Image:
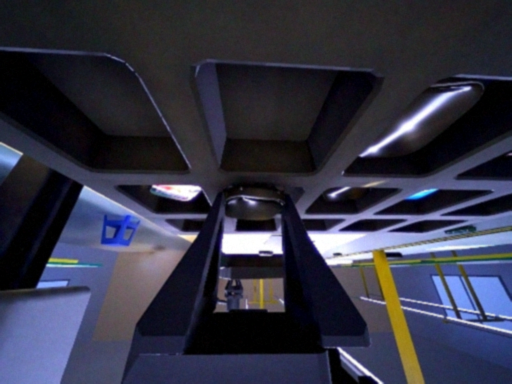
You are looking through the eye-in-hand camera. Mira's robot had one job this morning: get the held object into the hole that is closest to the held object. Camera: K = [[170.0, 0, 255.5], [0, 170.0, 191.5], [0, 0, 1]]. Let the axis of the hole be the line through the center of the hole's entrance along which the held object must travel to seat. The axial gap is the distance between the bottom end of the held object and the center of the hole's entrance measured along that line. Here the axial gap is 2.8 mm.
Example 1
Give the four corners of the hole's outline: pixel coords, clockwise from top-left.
[222, 186], [308, 187], [287, 214], [229, 214]
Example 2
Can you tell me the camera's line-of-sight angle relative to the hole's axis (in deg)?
69
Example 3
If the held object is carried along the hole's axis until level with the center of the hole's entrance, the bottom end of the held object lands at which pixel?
[252, 193]
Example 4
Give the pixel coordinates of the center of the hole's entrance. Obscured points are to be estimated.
[261, 203]
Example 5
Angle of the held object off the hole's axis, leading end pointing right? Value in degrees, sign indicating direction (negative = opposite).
2
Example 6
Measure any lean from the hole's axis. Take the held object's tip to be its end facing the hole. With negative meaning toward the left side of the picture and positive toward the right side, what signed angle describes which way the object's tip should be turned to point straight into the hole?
-2°
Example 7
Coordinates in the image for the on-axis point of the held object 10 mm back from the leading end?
[252, 209]
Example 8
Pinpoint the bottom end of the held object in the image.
[252, 196]
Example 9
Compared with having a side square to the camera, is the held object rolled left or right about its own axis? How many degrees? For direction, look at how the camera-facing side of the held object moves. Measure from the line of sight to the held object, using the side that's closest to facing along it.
10° right
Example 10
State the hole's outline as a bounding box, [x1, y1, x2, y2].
[222, 186, 308, 214]
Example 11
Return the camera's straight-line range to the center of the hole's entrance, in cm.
15.2 cm
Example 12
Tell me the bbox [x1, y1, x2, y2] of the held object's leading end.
[226, 181, 285, 207]
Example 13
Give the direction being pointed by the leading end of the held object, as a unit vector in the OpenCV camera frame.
[0.02, -0.91, 0.41]
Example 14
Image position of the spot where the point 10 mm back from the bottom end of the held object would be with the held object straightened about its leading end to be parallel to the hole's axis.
[252, 209]
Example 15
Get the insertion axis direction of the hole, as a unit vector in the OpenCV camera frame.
[-0.01, -0.91, 0.42]
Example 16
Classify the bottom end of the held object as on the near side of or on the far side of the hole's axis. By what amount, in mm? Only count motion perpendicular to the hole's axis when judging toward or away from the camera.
Unclear from this view: somewhere between 23.0 mm to the near side and 12.0 mm to the near side. I'd look again from closer, or from another side.
